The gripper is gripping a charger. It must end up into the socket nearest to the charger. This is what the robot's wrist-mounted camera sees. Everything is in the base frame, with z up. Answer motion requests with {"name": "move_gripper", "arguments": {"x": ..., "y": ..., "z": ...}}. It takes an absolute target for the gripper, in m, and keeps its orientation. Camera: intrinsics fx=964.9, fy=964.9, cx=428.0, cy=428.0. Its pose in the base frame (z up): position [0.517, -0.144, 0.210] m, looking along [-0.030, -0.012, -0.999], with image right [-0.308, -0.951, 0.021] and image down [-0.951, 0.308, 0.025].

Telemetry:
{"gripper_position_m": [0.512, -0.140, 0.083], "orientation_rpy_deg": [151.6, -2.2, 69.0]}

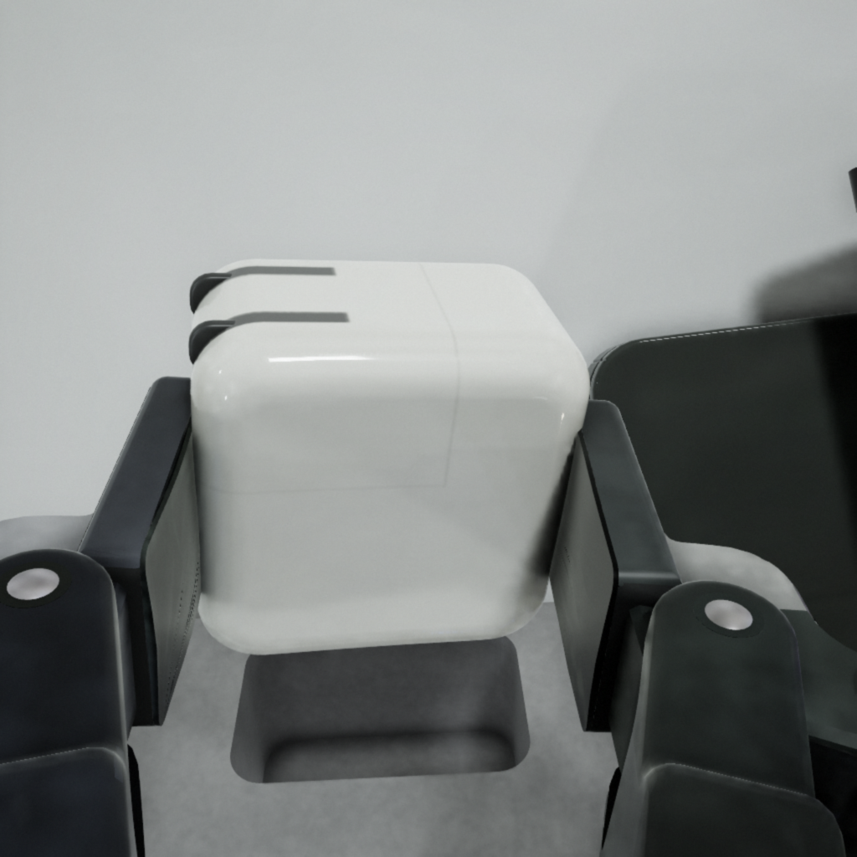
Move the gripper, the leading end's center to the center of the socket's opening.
{"name": "move_gripper", "arguments": {"x": 0.490, "y": -0.134, "z": 0.059}}
